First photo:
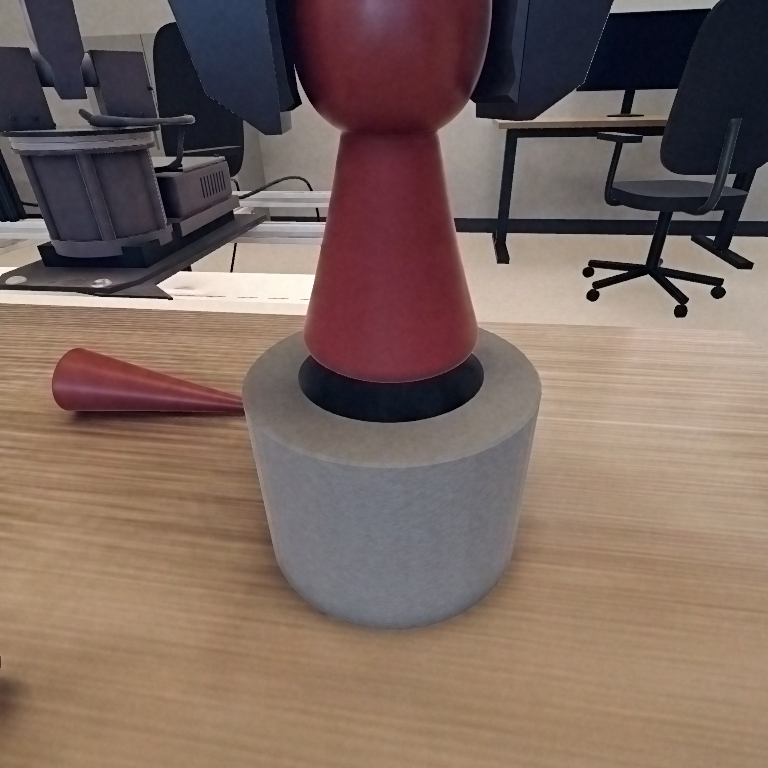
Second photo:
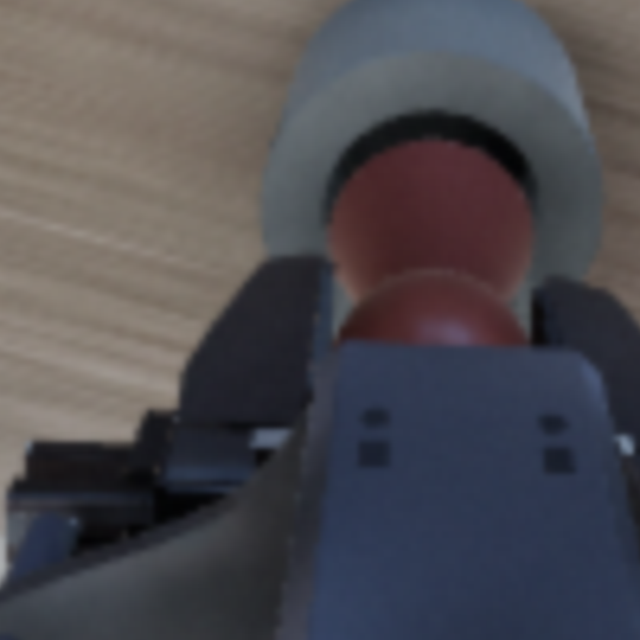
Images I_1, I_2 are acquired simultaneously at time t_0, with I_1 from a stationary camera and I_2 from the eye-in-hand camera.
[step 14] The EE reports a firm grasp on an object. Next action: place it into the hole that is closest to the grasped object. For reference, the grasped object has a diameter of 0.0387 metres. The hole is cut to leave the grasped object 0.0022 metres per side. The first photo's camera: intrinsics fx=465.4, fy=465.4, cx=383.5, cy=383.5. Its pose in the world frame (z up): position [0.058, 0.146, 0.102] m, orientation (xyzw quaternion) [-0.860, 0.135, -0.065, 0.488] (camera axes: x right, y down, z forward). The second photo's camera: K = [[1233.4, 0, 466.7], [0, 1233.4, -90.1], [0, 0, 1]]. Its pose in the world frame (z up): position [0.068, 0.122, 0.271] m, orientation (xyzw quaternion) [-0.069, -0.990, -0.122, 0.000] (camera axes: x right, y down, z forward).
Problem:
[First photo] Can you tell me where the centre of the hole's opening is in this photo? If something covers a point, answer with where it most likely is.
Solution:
[390, 368]

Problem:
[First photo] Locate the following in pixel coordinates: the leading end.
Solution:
[390, 337]

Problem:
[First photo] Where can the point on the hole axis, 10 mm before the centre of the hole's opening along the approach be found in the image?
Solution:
[390, 330]

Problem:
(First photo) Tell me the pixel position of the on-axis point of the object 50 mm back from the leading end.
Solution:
[390, 72]

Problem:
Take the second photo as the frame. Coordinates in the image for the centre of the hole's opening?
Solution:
[432, 212]

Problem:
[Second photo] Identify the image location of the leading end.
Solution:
[431, 232]

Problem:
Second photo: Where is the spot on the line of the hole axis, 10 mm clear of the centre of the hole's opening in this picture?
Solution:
[431, 238]

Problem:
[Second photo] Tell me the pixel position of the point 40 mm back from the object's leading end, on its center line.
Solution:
[429, 338]

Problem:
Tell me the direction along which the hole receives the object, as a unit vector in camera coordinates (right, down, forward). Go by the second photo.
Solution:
[-0.02, -0.24, 0.97]

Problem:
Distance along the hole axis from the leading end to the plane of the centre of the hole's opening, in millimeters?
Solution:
8.1 mm

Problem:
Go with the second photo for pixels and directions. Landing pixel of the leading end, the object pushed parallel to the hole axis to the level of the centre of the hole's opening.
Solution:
[431, 212]

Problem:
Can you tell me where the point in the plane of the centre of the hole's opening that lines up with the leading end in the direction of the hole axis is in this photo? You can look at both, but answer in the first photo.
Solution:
[390, 369]

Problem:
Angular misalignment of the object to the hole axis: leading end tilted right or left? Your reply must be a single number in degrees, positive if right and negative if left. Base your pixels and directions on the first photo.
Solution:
-1

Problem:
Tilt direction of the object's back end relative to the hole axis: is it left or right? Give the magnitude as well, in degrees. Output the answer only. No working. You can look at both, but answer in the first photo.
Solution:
Right, 1 deg

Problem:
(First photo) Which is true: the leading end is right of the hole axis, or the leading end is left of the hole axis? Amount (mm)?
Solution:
Right, 0.1 mm

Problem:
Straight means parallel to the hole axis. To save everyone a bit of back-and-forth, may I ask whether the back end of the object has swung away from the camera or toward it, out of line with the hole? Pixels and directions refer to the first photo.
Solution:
Toward

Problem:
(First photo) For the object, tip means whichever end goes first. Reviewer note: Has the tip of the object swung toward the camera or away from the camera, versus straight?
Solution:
The tip has swung 5° away from the camera.

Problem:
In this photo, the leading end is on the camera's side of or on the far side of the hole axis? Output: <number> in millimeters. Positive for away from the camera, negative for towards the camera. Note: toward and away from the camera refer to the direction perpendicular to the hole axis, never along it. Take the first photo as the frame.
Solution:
-0.1
